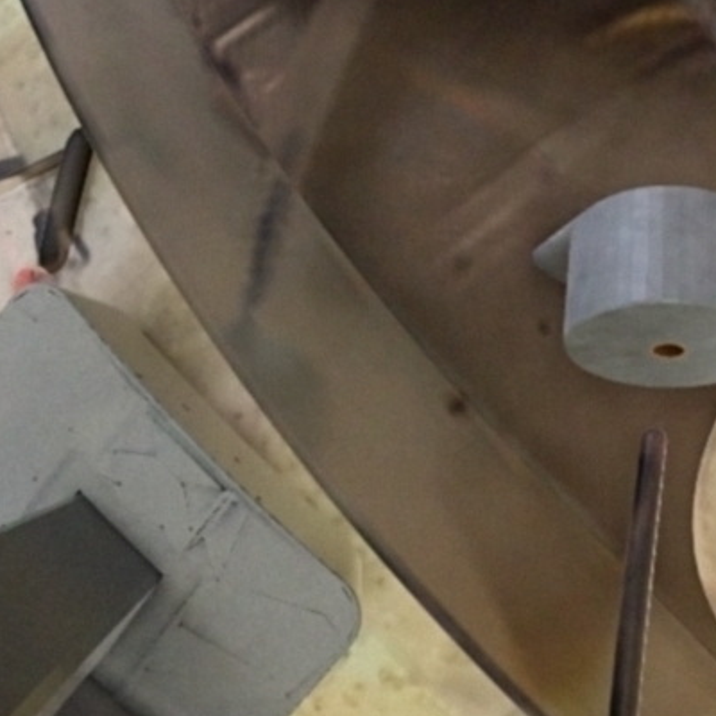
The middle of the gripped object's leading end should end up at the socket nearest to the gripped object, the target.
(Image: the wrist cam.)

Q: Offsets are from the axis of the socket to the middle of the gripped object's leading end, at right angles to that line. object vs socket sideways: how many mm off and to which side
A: 2.5 mm, left

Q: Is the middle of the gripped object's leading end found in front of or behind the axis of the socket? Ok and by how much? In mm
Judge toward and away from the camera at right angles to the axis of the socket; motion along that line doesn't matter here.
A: 1.6 mm behind

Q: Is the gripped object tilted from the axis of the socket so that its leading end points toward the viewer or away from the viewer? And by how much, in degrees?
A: 14 deg toward

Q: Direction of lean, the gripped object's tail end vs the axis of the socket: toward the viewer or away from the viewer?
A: Away
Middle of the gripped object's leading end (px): (654, 427)
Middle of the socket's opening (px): (668, 350)
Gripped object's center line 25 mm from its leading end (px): (642, 557)
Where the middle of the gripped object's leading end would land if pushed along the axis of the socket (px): (655, 353)
